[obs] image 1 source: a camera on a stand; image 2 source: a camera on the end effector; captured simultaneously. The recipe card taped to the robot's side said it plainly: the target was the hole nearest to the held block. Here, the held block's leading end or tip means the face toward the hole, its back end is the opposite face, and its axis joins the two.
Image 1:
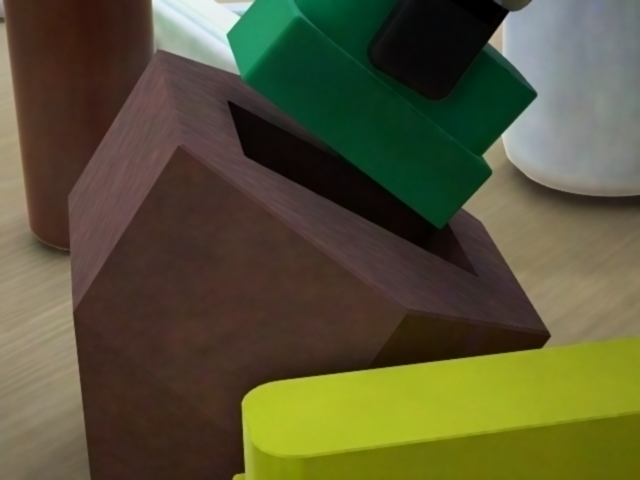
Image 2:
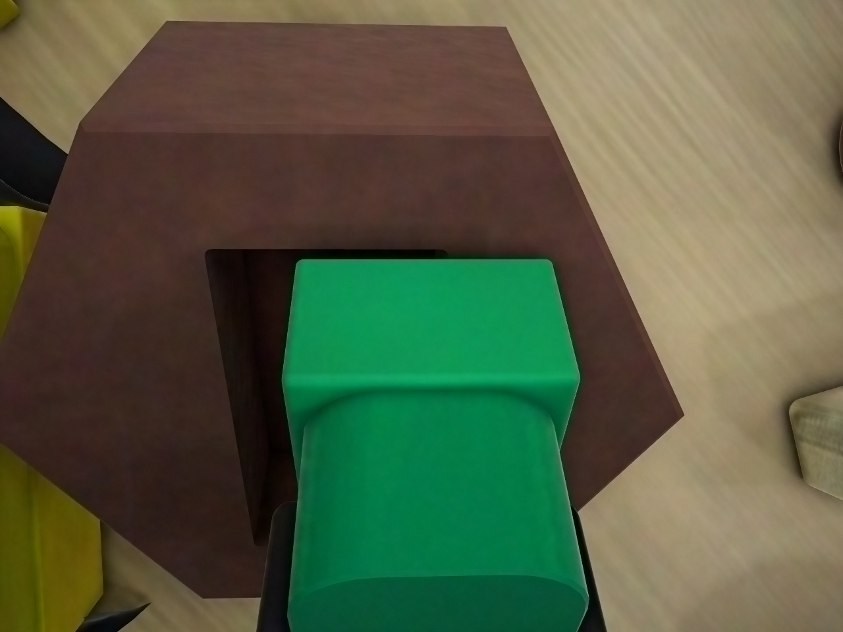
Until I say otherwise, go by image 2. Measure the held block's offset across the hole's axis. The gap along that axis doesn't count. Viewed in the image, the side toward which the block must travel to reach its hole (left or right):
Left

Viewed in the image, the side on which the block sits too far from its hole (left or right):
Right

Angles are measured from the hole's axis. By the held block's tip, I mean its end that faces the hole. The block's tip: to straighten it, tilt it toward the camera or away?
Away, by 8°.

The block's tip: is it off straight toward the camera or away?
Toward, by 8°.

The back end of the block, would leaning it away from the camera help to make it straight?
No

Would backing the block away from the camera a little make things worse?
No

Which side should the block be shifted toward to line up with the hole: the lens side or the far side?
the far side

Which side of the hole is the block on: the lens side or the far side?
the lens side
